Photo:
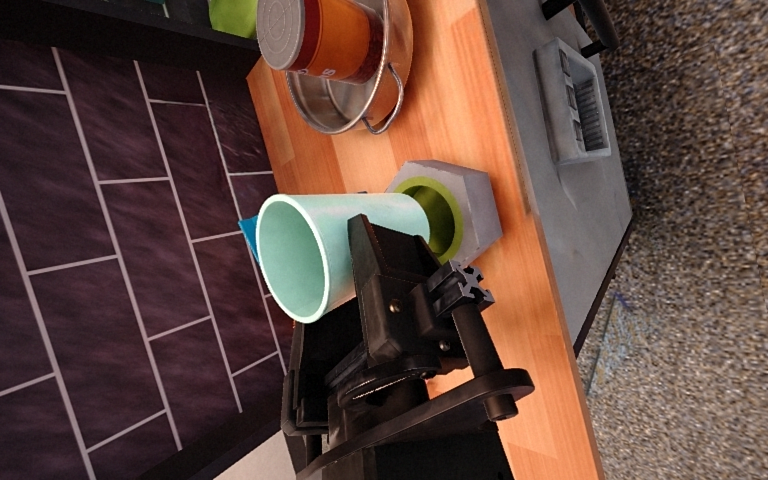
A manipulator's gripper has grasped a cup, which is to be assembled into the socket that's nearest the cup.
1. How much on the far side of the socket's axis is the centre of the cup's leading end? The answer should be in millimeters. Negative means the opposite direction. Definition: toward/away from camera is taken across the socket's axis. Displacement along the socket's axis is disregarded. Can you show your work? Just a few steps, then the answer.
Leading end at x=401, y=228, socket at x=420, y=223
Gap along the axis ≈ 14.2 mm
Pushed straight in, it lands at x=417, y=223
Its miss has a component of 3.4 px further from the camera
Scale that way ≈ 1.44 px/mm
Offset = 3.4 / 1.44 = 2.4 mm
Answer: 2.4

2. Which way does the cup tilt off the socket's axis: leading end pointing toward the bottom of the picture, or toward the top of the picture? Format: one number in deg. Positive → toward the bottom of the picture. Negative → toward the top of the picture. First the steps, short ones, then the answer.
Leading end at x=401, y=228
50 mm back along its center line: x=323, y=250
If it were straight, that would be at x=322, y=252
The difference has a component of 1.3 px toward the top of the picture
At about 2.48 px/mm, that's 1.3 / 2.48 = 0.5 mm
Its back end leans asin(0.5 / 50) = 1° that way, so its leading end points toward the bottom of the picture
Answer: 1

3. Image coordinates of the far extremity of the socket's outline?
x=394, y=231

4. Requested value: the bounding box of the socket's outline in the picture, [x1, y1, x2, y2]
[392, 185, 454, 260]

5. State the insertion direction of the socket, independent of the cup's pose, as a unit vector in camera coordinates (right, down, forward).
[0.67, -0.22, 0.71]

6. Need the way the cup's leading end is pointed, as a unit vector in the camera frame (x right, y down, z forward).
[0.67, -0.20, 0.72]
